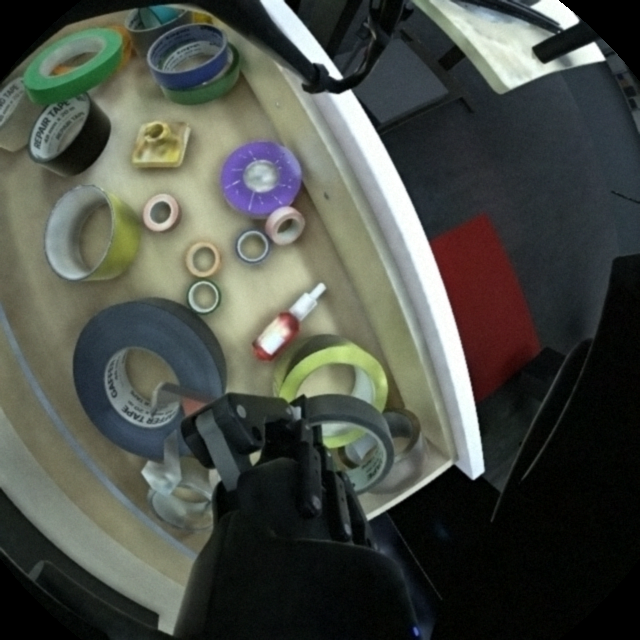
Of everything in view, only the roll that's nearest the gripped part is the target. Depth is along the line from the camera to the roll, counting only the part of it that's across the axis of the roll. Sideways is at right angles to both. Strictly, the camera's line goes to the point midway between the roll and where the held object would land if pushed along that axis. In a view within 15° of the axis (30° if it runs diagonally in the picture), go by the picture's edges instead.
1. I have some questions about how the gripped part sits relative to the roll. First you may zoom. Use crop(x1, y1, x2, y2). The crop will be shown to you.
crop(190, 280, 450, 540)
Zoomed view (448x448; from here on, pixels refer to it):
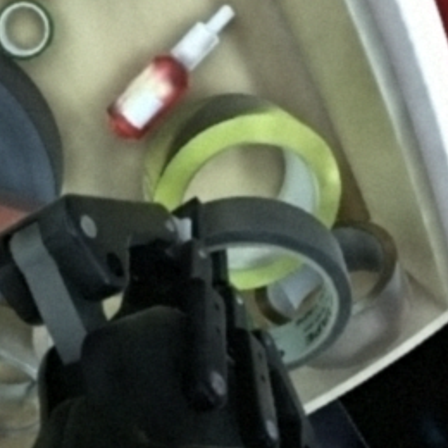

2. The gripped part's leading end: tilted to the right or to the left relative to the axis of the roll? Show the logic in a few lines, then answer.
Leading end at (244, 279)
10 mm back along its center line: (244, 293)
If it were straight, that would be at (250, 291)
The difference has a component of 6.2 px to the left
At about 2.23 px/mm, that's 6.2 / 2.23 = 2.8 mm
Its rear end leans asin(2.8 / 10) = 16° that way, so its leading end points to the right
Answer: Right

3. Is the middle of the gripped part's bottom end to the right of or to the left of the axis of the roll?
Left

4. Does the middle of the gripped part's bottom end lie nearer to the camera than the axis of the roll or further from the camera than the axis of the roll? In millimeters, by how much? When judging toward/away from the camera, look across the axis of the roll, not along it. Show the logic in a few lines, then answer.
Leading end at (244, 279), roll at (251, 209)
Gap along the axis ≈ 43.5 mm
Pushed straight on, it lands at (223, 235)
Its miss has a component of 8.9 px further from the camera
Scale that way ≈ 1.55 px/mm
Offset = 8.9 / 1.55 = 5.7 mm
Answer: Further, 5.7 mm
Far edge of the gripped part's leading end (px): (280, 338)
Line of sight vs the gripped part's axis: 41°
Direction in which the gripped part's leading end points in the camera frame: [0.04, -0.26, 0.96]
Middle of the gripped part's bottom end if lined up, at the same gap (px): (278, 249)
